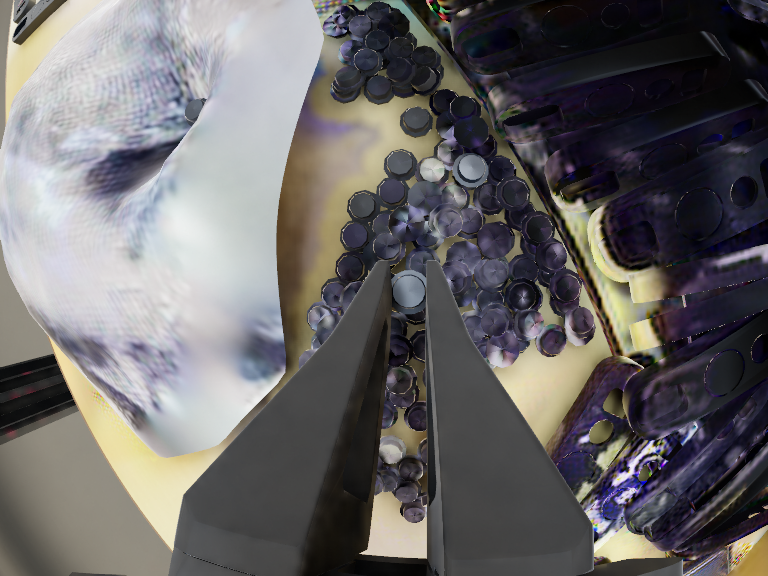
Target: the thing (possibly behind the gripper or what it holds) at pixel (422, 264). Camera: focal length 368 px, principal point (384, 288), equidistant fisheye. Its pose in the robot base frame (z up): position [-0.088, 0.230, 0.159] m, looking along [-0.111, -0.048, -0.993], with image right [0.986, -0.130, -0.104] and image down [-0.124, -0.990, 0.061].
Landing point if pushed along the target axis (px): (411, 287)
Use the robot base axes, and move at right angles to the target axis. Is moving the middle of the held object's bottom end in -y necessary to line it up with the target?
No
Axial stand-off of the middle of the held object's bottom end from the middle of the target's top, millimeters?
Can't tell exactly when looking along the axis: probably 15 to 29 mm. A look from the side would help.
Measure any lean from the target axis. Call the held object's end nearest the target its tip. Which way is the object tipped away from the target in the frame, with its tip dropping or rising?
dropping
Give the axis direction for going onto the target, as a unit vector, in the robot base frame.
[0.00, 0.00, -1.00]
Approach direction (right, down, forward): [0.10, -0.06, 0.99]
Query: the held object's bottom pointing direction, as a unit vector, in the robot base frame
[-0.02, -0.13, -0.99]
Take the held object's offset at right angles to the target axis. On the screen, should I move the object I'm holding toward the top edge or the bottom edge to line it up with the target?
top
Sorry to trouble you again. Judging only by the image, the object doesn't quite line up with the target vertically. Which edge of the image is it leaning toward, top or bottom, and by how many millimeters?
Bottom, 8.5 mm
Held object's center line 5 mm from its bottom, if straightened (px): (408, 293)
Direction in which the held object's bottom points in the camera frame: [0.10, 0.07, 0.99]
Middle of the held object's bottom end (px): (409, 292)
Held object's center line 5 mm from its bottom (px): (408, 291)
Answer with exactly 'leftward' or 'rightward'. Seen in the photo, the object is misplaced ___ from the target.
leftward
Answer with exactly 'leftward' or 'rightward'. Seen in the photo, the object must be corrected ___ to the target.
rightward
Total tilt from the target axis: 7°
